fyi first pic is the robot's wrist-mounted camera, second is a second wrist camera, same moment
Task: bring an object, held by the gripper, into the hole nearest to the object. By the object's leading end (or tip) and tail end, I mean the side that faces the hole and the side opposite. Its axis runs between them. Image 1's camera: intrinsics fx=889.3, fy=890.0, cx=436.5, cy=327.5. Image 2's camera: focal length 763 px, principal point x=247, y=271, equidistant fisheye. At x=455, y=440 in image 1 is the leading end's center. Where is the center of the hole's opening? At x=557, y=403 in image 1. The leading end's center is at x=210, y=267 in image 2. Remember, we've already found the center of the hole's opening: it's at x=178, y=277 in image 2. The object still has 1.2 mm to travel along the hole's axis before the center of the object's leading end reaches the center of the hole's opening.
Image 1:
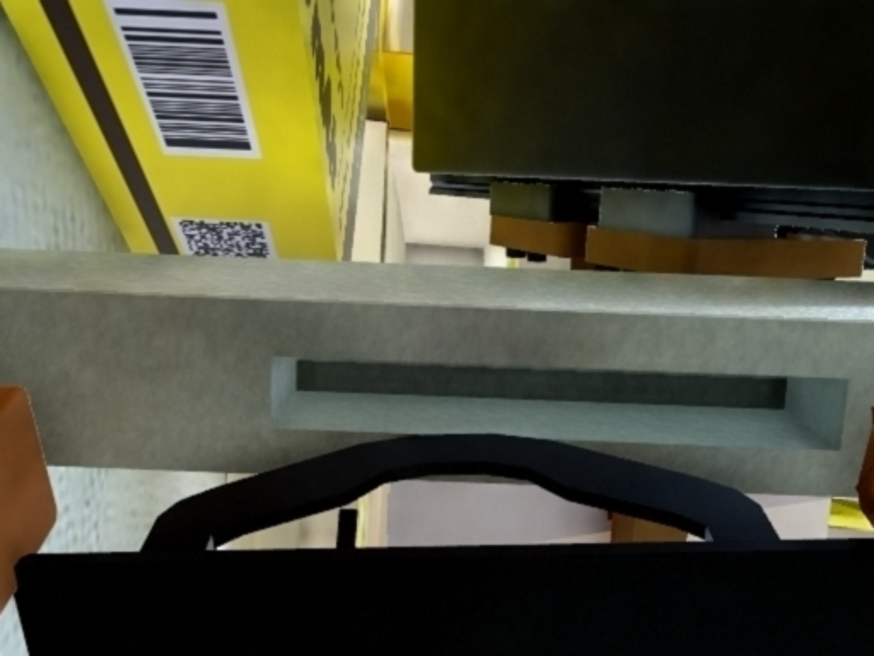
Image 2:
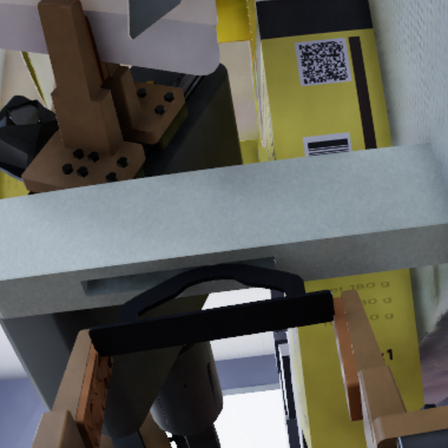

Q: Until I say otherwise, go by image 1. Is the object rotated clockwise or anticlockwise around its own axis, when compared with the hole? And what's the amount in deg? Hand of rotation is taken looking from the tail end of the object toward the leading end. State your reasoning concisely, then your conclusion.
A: Across its leading end, its midline runs from x=362, y=442 to x=548, y=438
Matched to the hole, that would run from x=362, y=437 to x=548, y=443
So it's rolled about 3° anticlockwise
Answer: Anticlockwise, 3°
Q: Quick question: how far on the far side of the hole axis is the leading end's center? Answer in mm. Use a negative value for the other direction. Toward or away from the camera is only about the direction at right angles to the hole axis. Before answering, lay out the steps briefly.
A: Image 1: leading end at x=455, y=440, hole at x=557, y=403
Image 2: leading end at x=210, y=267, hole at x=178, y=277
Let g be the gap along the axis, d the offset away from image 1's camera, and s the offset to the right in image 1
s ≈ -10.4 mm
In image 1 it looks -0.8 mm out along the axis: 0.29 g + 0.94 d + 0.2 s = -0.8
In image 2 it looks -2.4 mm out along the axis: 0.76 g - 0.59 d + 0.26 s = -2.4
Solving: g = 1.2 mm, d = 1.0 mm
Answer: +1.0
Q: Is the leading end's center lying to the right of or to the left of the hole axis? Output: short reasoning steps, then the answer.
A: Leading end at x=455, y=440, hole at x=557, y=403
Gap along the axis ≈ 1.2 mm
Pushed straight in, it lands at x=455, y=436
Its miss has a component of 106.8 px to the left
Scale that way ≈ 10.25 px/mm
Offset = 106.8 / 10.25 = 10.4 mm
Answer: Left
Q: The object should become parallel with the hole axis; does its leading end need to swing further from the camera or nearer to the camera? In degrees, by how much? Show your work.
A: If it were straight, the object would be seen about 18° from end-on
It's seen about 30° from end-on
Its tail end leans 30 - 18 = 12° further from the camera, so its leading end points nearer to the camera
Answer: Further, 12°
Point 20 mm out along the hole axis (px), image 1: x=589, y=473
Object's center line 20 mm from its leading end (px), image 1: x=459, y=571
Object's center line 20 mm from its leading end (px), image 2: x=210, y=314
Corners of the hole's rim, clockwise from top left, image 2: x=80, y=281, x=274, y=256, x=276, y=272, x=86, y=296
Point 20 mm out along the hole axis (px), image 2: x=179, y=333
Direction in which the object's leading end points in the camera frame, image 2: [-0.04, -0.61, 0.79]
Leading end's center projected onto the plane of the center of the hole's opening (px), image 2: x=210, y=264
